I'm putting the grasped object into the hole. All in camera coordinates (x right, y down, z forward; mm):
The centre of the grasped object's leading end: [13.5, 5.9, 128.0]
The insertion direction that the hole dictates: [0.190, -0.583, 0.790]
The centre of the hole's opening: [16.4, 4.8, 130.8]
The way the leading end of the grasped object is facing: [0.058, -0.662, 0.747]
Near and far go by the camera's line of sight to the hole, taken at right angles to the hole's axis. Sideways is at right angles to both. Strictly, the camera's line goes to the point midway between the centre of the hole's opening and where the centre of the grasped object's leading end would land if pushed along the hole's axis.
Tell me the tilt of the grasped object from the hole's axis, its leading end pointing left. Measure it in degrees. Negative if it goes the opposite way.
8

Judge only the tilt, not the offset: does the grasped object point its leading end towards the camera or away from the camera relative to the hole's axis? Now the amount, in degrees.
5° towards

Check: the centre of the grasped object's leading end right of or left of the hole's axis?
Left

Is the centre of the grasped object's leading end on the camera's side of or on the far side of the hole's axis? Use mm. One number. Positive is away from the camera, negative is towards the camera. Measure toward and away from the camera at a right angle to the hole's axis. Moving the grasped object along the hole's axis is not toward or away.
-0.6
